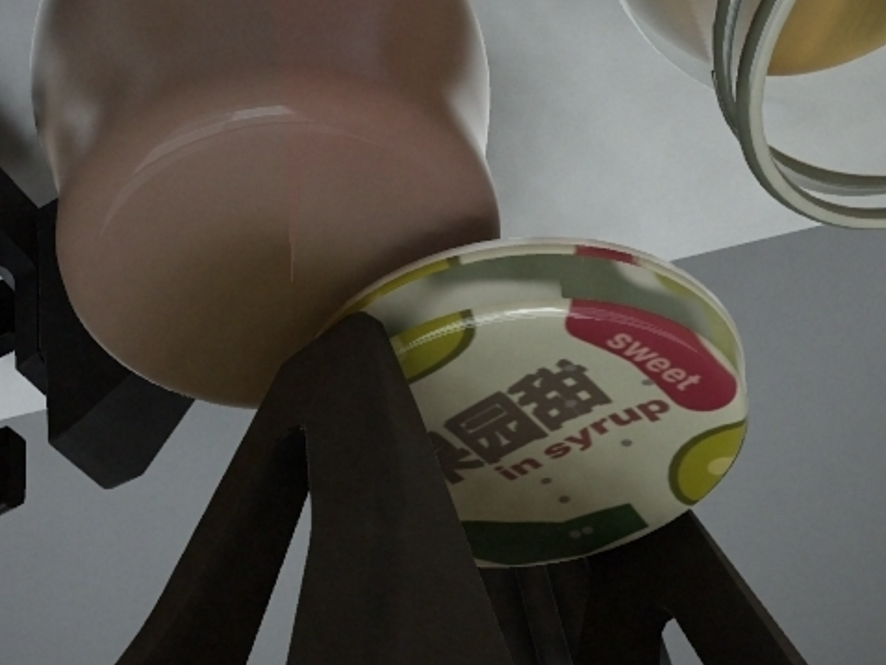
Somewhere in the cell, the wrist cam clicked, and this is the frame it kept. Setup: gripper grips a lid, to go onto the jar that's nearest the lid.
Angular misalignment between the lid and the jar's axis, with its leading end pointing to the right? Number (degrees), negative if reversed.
+7

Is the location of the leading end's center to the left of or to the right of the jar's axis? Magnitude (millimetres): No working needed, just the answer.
24.8 mm right

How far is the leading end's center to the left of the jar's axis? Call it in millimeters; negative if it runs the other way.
-24.8

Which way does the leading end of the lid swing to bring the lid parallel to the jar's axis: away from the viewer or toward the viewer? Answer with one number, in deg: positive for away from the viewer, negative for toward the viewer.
0

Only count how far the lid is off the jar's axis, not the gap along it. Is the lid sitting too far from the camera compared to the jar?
Yes

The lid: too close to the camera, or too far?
Too far
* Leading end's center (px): (519, 398)
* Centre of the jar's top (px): (291, 282)
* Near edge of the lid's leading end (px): (501, 234)
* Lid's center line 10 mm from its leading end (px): (527, 459)
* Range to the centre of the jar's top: 12.8 cm
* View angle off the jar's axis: 43°
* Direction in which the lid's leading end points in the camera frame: [-0.08, -0.76, 0.64]
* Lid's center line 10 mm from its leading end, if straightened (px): (536, 458)
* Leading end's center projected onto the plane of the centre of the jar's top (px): (506, 356)
